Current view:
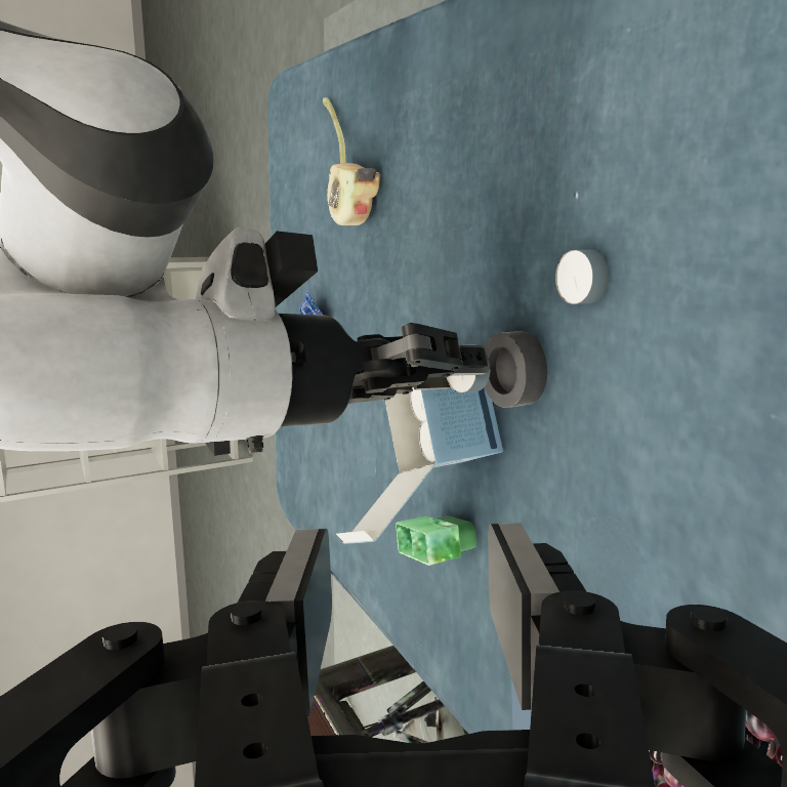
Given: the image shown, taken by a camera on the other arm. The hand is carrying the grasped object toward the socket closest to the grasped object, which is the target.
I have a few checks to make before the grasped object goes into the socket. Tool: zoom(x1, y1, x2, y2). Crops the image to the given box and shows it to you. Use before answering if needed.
zoom(440, 320, 560, 440)
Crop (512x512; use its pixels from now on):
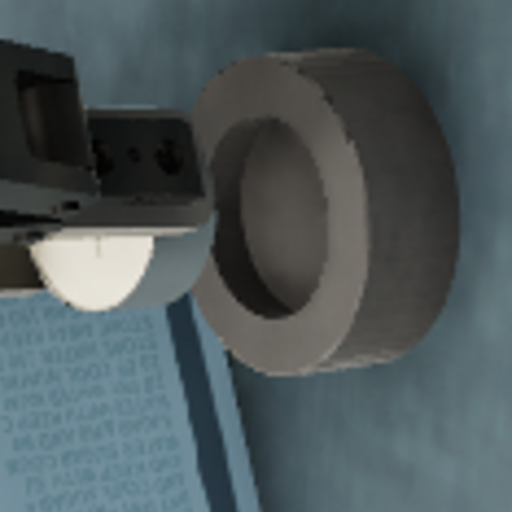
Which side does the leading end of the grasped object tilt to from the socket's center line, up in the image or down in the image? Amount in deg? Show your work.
Leading end at (148, 205)
10 mm back along its center line: (107, 208)
If it were straight, that would be at (103, 210)
The difference has a component of 1.7 px up in the image
At about 5.37 px/mm, that's 1.7 / 5.37 = 0.3 mm
Its back end leans asin(0.3 / 10) = 2° that way, so its leading end points down in the image
Final answer: 2° down
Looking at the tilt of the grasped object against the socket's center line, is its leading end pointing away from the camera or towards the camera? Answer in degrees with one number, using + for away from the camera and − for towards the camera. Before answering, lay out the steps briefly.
Leading end at (148, 205)
10 mm back along its center line: (107, 208)
If it were straight, that would be at (103, 210)
The difference has a component of 4.1 px towards the camera
At about 2.96 px/mm, that's 4.1 / 2.96 = 1.4 mm
Its back end leans asin(1.4 / 10) = 8° that way, so its leading end points away from the camera
Final answer: +8
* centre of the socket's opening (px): (264, 217)
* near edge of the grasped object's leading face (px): (217, 197)
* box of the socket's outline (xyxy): [204, 115, 329, 319]
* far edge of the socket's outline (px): (205, 223)
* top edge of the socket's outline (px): (253, 114)
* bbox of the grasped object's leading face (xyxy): [81, 104, 218, 306]
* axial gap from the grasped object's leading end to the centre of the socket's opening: 27.7 mm
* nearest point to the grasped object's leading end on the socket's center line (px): (145, 231)
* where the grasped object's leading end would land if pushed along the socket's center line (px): (267, 192)
